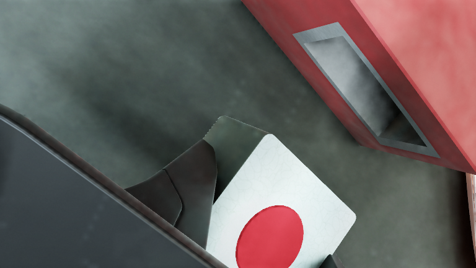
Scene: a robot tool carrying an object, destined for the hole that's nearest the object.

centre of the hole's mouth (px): x=362, y=93
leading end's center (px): x=291, y=164
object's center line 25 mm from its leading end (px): x=231, y=246
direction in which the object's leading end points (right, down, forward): [0.60, -0.79, 0.14]
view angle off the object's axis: 81 degrees
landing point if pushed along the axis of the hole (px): x=373, y=80
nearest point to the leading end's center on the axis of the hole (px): x=287, y=170

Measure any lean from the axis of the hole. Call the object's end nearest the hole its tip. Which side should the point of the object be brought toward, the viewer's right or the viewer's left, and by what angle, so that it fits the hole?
The viewer's right, 8°

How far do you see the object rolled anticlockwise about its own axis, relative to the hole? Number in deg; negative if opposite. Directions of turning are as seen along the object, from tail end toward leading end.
-14

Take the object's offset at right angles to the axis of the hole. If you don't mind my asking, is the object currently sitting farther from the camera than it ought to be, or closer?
closer

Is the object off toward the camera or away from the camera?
toward the camera

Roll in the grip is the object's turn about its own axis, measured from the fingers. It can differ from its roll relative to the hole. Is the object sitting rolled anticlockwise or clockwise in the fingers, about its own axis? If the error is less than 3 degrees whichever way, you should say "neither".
clockwise
